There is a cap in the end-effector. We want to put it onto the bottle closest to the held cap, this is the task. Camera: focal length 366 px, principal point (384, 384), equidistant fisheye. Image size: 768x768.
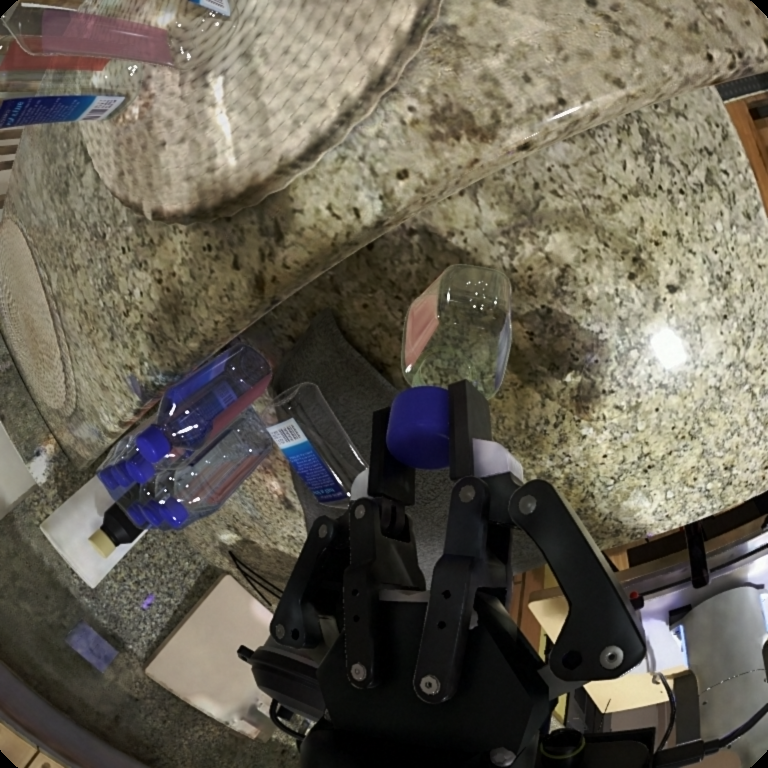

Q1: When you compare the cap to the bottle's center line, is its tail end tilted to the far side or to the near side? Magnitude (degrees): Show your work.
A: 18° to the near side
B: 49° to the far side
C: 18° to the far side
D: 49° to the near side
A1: If it were straight, the cap would be seen about 34° from end-on
It's seen about 52° from end-on
Its tail end leans 52 - 34 = 18° to the far side, so its leading end points to the near side
Answer: C

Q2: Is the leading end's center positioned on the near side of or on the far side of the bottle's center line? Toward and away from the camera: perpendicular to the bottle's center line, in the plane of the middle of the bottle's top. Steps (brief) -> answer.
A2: Leading end at (430, 411), bottle at (438, 389)
Gap along the axis ≈ 21.6 mm
Pushed straight on, it lands at (440, 386)
Its miss has a component of 3.6 px to the near side
Scale that way ≈ 1.91 px/mm
Offset = 3.6 / 1.91 = 1.9 mm
Answer: Near side

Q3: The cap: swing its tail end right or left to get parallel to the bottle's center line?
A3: Left
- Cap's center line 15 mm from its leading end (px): (426, 442)
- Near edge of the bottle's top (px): (448, 366)
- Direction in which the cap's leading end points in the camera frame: [0.17, -0.73, 0.66]
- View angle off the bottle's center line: 30°
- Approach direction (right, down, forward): [0.32, -0.45, 0.83]
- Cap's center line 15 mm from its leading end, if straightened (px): (421, 432)
